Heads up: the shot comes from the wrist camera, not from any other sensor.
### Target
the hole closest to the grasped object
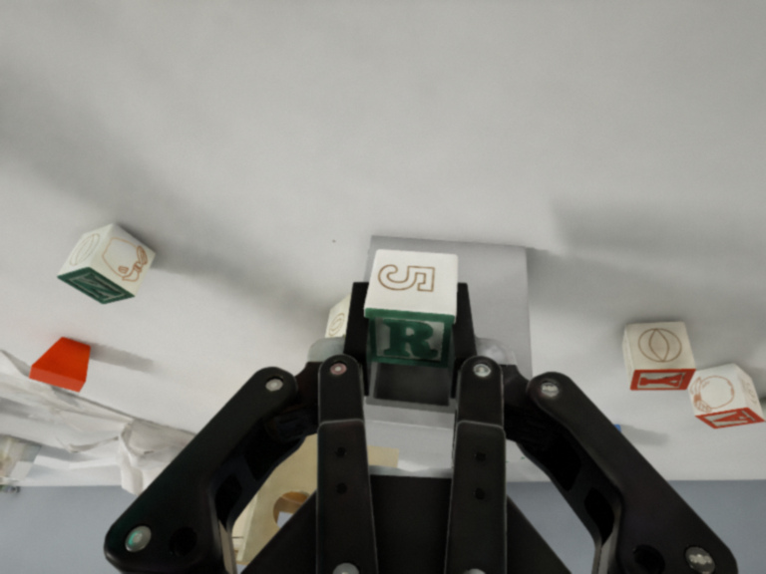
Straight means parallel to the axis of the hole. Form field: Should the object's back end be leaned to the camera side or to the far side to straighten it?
The back end should be leaned 11.5° to the camera side.

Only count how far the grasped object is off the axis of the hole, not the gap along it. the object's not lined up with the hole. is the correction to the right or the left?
to the right

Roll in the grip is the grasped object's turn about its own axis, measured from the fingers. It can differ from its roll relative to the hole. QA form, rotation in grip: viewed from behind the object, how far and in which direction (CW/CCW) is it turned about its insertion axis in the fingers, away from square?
5.2° CW

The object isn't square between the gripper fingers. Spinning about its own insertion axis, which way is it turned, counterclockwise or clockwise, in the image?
clockwise

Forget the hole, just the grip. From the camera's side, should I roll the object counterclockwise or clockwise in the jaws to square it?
counterclockwise

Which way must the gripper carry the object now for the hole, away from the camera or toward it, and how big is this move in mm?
Toward the camera, 4.9 mm.

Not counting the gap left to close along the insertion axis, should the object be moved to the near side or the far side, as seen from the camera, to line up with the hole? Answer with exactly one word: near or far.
near
